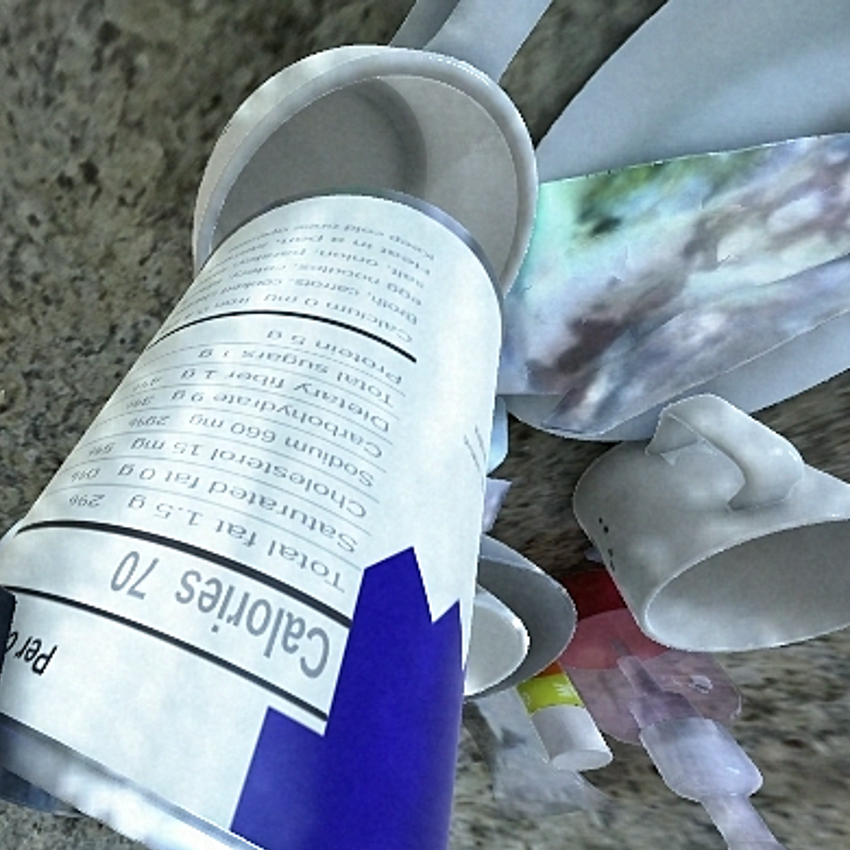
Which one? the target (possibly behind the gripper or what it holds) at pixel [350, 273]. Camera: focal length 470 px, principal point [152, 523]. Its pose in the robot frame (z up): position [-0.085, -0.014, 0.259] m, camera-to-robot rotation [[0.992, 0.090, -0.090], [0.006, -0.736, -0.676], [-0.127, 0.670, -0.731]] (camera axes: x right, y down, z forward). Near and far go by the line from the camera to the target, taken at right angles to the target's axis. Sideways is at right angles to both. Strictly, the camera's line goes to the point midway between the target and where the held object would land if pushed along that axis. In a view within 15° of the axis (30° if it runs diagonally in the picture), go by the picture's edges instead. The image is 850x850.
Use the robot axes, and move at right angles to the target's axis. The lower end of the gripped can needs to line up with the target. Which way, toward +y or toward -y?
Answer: +y
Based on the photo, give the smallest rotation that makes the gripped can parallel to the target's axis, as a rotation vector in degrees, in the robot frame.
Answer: [-14, 18, 0]
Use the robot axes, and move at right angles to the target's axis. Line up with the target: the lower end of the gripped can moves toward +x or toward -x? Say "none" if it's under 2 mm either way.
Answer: +x
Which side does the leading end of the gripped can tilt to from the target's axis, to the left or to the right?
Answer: Right
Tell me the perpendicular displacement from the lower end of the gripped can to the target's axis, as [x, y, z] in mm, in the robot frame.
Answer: [8.3, 11.8, 0.0]
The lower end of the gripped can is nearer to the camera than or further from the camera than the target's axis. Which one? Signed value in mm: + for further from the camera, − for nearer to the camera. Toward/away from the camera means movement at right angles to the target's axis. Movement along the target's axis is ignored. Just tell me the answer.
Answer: +4.4
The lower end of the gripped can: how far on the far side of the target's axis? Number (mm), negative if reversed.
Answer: +4.4
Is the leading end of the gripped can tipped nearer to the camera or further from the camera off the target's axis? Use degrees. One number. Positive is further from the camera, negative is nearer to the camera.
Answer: -1
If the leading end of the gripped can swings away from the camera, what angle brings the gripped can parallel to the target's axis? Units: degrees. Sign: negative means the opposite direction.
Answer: +1
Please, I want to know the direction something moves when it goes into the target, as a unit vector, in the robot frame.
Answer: [0.00, 0.00, -1.00]
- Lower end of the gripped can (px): [323, 352]
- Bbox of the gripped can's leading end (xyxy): [188, 184, 504, 458]
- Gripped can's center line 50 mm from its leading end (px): [264, 497]
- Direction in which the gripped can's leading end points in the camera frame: [0.42, -0.77, 0.48]
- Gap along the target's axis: 28.2 mm
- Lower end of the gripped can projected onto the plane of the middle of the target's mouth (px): [310, 314]
